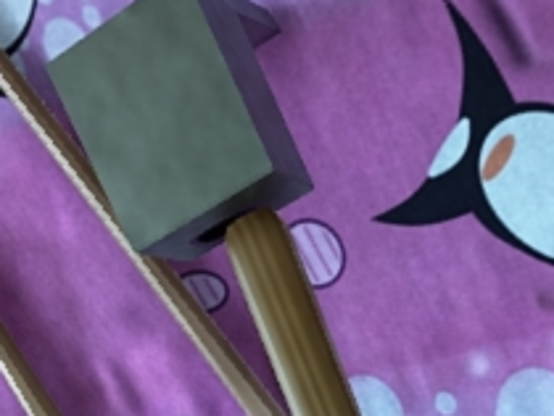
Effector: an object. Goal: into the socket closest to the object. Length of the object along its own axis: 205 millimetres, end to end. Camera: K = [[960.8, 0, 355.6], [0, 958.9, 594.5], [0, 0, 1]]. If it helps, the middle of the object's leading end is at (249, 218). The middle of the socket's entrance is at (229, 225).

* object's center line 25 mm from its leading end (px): (307, 363)
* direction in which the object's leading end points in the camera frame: [-0.37, -0.93, 0.00]
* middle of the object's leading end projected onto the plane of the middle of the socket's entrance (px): (245, 208)
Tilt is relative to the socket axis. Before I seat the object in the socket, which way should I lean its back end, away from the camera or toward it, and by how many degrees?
Away from the camera, by 7.7 degrees.
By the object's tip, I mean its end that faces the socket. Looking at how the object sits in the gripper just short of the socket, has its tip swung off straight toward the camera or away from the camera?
Its tip has swung 7.7° away from the camera.
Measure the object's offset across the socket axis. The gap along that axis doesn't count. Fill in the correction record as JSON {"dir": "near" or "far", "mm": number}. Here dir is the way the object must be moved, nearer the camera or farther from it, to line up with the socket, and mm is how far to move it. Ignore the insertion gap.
{"dir": "far", "mm": 5}
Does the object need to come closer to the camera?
No.
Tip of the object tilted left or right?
Right
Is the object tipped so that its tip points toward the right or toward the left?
Its tip points toward the right.
